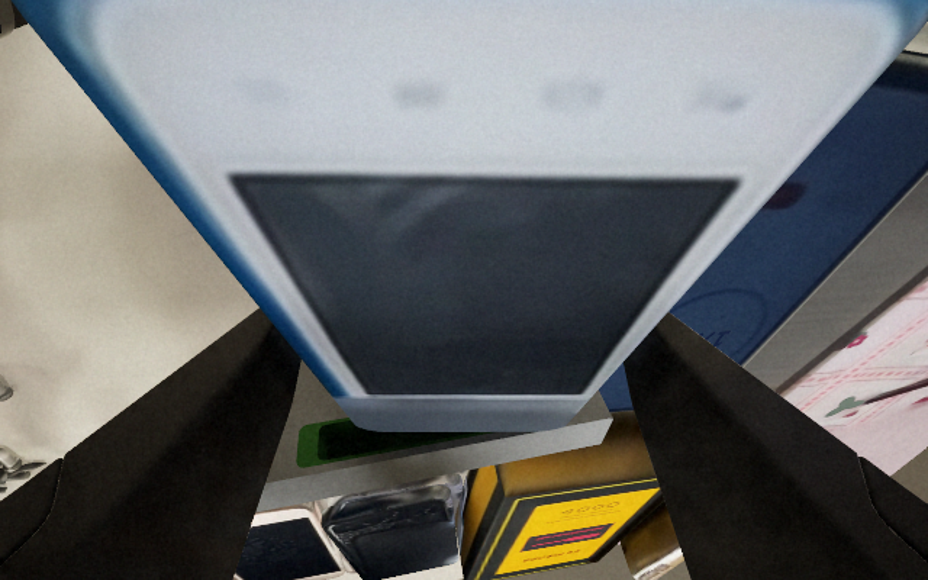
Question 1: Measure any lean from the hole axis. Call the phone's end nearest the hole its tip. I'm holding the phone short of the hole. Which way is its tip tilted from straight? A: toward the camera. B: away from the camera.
B
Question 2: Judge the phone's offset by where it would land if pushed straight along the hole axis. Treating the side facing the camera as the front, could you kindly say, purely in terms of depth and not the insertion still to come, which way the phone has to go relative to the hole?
Toward the back
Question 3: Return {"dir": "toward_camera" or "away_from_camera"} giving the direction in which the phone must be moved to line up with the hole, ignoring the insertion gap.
{"dir": "away_from_camera"}
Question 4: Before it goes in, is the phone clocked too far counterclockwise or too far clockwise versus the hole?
clockwise
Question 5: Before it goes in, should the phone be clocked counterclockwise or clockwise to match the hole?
counterclockwise
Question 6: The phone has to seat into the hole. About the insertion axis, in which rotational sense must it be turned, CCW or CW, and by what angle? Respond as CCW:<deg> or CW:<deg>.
CCW:11
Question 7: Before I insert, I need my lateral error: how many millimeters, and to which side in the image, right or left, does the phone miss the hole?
13.0 mm, right
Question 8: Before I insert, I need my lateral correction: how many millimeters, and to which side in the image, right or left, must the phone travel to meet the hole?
13.0 mm, left
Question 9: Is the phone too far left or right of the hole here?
right
